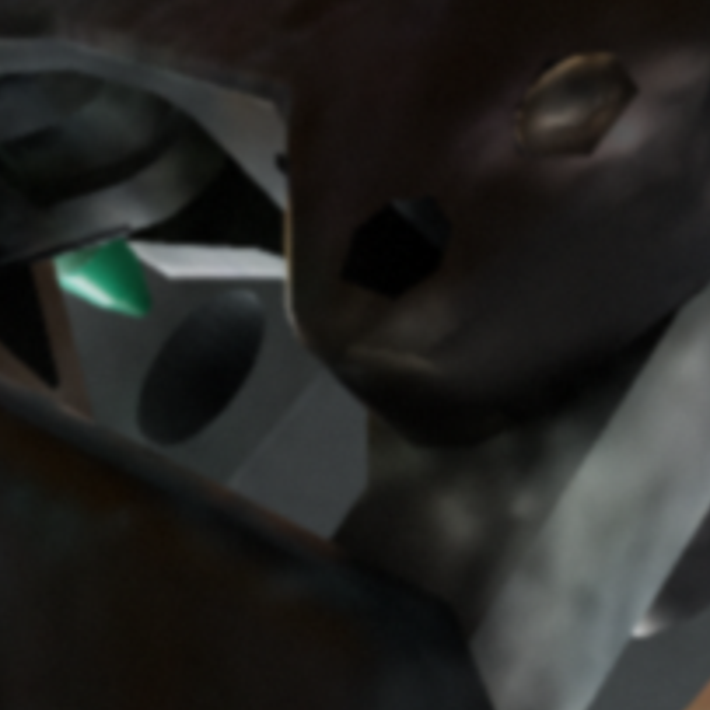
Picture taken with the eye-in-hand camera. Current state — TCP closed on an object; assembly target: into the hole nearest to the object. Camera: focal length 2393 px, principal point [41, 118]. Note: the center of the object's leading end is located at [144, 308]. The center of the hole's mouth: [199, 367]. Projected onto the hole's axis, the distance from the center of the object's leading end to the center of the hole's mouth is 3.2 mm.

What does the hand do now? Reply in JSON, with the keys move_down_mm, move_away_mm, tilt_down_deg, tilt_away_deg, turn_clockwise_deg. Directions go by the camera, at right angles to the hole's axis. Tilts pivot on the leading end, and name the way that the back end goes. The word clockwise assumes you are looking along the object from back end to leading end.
{"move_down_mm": 1.4, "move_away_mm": -9.6, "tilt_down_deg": 6, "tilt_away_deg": 12, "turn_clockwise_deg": 0}
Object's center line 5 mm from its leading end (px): [114, 279]
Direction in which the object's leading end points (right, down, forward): [0.58, 0.59, 0.55]
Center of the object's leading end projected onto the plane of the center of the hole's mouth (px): [168, 326]
